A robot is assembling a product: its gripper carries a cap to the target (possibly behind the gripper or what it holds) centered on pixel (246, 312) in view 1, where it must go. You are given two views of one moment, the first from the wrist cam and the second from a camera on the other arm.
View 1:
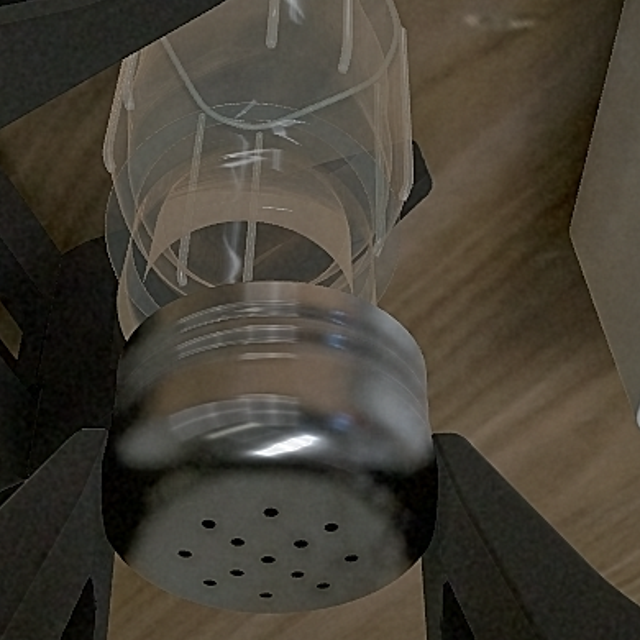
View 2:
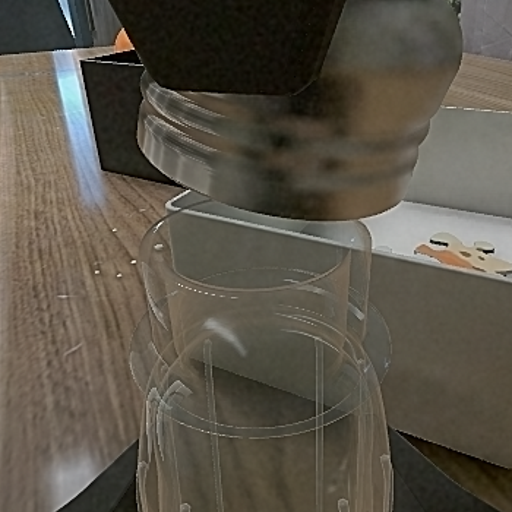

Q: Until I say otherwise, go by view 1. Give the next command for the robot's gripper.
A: Swing the cap's rear end 13 deg towards the camera, pivoting on its leading end. Shift the cap 3.3 mm left and 1.5 mm towards the camera. Then slide it straight on.
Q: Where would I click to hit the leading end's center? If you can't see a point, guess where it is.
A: (271, 383)
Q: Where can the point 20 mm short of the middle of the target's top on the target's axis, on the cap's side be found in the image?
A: (236, 428)
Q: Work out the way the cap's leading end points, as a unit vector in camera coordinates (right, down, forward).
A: [0.01, -0.74, 0.67]
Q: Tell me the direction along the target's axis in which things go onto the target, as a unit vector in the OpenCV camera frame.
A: [0.03, -0.57, 0.82]
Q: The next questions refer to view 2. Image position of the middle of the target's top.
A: (255, 236)
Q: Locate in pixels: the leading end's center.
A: (275, 151)
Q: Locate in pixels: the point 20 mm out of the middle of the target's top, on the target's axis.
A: (248, 76)
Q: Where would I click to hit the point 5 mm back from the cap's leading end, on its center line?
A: (283, 112)
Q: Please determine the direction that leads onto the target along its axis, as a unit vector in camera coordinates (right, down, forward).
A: [0.03, 0.86, 0.51]
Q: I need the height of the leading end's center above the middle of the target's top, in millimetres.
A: 10.7
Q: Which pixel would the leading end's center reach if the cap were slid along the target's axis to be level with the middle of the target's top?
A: (277, 228)
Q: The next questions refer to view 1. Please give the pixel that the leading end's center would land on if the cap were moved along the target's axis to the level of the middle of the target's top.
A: (274, 325)
